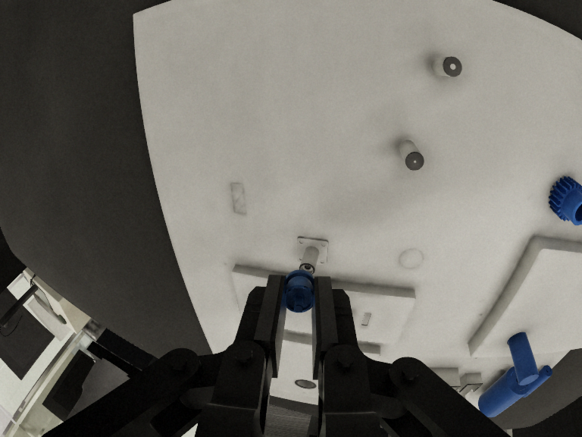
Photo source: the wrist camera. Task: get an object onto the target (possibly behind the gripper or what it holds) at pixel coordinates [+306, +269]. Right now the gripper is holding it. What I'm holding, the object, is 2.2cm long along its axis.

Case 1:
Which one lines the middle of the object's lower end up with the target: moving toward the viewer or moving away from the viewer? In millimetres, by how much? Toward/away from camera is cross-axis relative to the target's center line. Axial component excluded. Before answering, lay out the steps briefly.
Leading end at (299, 283), target at (306, 269)
Gap along the axis ≈ 17.8 mm
Pushed straight on, it lands at (307, 259)
Its miss has a component of 10.6 px toward the viewer
Scale that way ≈ 1.44 px/mm
Offset = 10.6 / 1.44 = 7.4 mm
Answer: 7.4 mm away
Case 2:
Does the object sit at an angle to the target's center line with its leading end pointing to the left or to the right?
Left
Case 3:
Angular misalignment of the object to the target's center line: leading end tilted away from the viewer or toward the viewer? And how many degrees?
20° away
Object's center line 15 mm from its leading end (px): (298, 299)
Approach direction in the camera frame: [0.24, -0.51, 0.83]
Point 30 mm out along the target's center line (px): (293, 313)
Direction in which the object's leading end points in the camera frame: [0.06, -0.22, 0.97]
